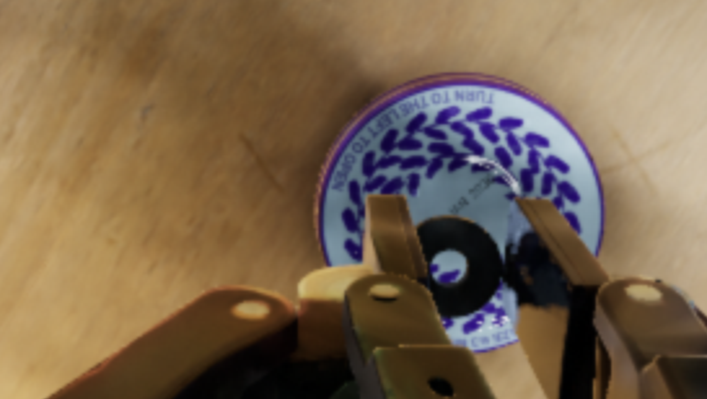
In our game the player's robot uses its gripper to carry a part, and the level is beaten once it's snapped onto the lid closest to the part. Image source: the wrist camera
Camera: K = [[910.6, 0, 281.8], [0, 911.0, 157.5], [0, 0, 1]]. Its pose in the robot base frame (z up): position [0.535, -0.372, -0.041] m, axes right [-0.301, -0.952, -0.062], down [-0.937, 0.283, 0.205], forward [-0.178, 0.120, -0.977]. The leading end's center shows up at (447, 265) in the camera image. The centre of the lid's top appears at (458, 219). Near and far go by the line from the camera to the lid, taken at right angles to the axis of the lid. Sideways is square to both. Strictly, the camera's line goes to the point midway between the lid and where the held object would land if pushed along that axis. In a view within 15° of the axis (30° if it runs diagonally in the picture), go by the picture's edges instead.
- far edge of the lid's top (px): (498, 316)
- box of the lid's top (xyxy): [348, 110, 570, 323]
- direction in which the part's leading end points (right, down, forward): [0.01, -0.19, 0.98]
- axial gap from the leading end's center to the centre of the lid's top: 38 mm
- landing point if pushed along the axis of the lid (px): (428, 211)
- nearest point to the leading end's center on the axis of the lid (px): (484, 275)

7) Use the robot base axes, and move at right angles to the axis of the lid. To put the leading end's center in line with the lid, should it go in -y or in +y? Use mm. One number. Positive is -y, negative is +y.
6

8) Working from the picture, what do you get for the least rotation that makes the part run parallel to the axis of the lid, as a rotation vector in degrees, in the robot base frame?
[-3, 0, 0]

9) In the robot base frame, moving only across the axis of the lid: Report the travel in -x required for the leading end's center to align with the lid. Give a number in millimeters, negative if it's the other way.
4

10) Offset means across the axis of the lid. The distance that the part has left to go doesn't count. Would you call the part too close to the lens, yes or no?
Yes

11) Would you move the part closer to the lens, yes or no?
No

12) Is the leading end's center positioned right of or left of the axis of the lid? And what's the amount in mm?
left, 6 mm

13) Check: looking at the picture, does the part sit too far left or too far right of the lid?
Too far left

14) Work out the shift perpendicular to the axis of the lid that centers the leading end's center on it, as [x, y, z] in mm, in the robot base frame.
[-3.8, -6.0, 0.0]

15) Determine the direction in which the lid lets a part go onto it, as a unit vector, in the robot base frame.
[0.00, 0.00, -1.00]
